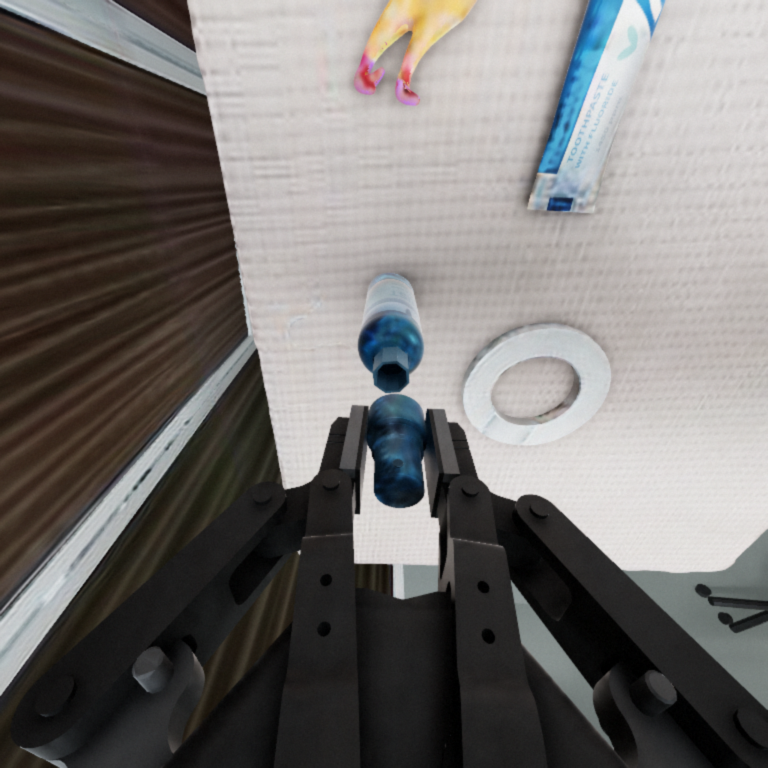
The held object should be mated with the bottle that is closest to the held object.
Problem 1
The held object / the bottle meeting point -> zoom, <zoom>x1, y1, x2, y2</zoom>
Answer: <zoom>280, 310, 500, 530</zoom>
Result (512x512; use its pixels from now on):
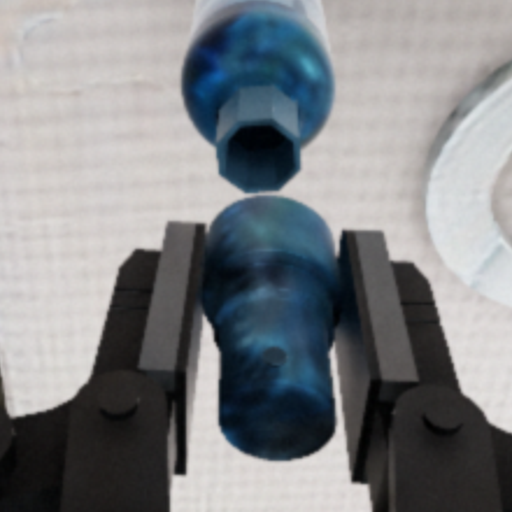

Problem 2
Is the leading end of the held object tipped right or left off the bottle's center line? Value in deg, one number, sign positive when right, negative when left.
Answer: 0.7

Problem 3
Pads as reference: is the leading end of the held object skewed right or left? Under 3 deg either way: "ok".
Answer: ok

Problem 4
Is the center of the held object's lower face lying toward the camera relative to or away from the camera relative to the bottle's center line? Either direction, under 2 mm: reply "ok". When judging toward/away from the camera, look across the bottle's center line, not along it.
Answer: Away

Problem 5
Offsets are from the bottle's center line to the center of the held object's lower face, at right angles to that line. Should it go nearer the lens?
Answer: Yes
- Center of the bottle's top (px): (258, 158)
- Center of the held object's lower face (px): (270, 245)
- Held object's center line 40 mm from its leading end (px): (270, 414)
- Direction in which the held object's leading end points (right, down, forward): [0.03, -0.54, 0.84]
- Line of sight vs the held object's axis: 37.9 deg
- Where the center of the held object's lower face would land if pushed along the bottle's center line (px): (269, 178)
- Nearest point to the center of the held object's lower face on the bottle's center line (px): (258, 223)
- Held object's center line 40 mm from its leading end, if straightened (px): (273, 410)
